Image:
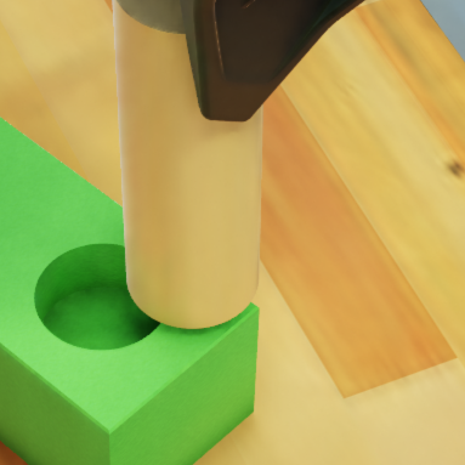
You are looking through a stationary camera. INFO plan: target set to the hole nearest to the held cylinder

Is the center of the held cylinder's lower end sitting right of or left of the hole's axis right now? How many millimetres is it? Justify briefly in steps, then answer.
Lower end at (192, 276), hole at (102, 295)
Gap along the axis ≈ 2.5 mm
Pushed straight in, it lands at (192, 283)
Its miss has a component of 90.6 px right
Scale that way ≈ 4.48 px/mm
Offset = 90.6 / 4.48 = 20.2 mm
Answer: right, 20.2 mm
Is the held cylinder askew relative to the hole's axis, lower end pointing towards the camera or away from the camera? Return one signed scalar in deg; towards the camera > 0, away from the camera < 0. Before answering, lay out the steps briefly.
If it were straight, the held cylinder would be seen about 39° from end-on
It's seen about 39° from end-on
Its upper end leans 39 - 39 = 0°
Answer: 0
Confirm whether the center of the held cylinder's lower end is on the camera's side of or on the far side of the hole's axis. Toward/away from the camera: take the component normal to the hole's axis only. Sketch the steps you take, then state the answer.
Lower end at (192, 276), hole at (102, 295)
Gap along the axis ≈ 2.5 mm
Pushed straight in, it lands at (192, 283)
Its miss has a component of 11.7 px away from the camera
Scale that way ≈ 3.5 px/mm
Offset = 11.7 / 3.5 = 3.3 mm
Answer: far side
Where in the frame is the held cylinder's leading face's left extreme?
(126, 277)
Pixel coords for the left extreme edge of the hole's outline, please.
(34, 296)
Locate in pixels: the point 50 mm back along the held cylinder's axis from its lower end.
(190, 123)
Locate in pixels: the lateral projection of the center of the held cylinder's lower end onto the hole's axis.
(101, 288)
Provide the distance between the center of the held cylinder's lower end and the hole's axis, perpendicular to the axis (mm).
20.5 mm
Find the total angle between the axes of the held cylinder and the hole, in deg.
1 degree
